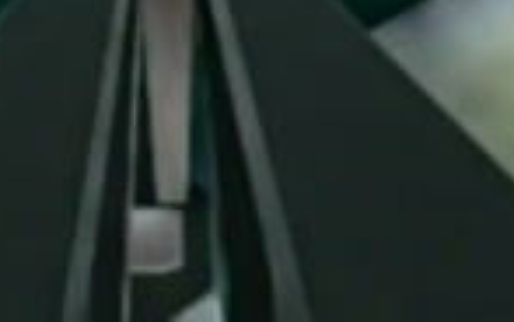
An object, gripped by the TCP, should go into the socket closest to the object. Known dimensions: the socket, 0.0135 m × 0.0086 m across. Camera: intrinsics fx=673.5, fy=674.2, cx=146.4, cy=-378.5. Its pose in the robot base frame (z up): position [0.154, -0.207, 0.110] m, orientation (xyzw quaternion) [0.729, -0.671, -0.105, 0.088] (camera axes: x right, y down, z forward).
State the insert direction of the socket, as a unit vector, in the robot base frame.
[-0.99, -0.17, 0.00]

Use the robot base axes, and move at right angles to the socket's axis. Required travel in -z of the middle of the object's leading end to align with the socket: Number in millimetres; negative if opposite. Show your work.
Move right ≈ -6.7 mm, along [0.17, -0.97, -0.16]
Move away from the camera ≈ -2.9 mm, along [-0.03, 0.15, -0.99]
z: -6.7 × -0.16 + -2.9 × -0.99 = 3.9 mm
Answer: -3.9

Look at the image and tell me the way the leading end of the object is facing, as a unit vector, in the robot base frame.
[-0.99, -0.11, 0.09]

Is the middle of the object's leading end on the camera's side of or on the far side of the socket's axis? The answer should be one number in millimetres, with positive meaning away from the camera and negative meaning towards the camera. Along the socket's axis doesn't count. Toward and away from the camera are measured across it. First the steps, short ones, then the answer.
Leading end at [171, 198], socket at [137, 238]
Gap along the axis ≈ 3.3 mm
Pushed straight in, it lands at [173, 212]
Its miss has a component of 18.4 px away from the camera
Scale that way ≈ 6.4 px/mm
Offset = 18.4 / 6.4 = 2.9 mm
Answer: 2.9

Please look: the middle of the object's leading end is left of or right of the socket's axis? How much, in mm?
Right, 6.7 mm

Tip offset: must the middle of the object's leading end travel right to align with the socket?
No

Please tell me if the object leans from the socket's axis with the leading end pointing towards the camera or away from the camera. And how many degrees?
Towards, 5°

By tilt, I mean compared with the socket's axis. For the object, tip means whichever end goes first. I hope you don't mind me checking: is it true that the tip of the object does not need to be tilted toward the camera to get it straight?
Yes

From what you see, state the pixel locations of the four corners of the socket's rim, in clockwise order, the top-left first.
[101, 211], [176, 209], [176, 267], [95, 268]

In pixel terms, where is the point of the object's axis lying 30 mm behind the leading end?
[168, 50]

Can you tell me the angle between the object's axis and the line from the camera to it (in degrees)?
39°

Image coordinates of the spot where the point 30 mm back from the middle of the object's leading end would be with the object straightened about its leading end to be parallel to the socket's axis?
[157, 64]
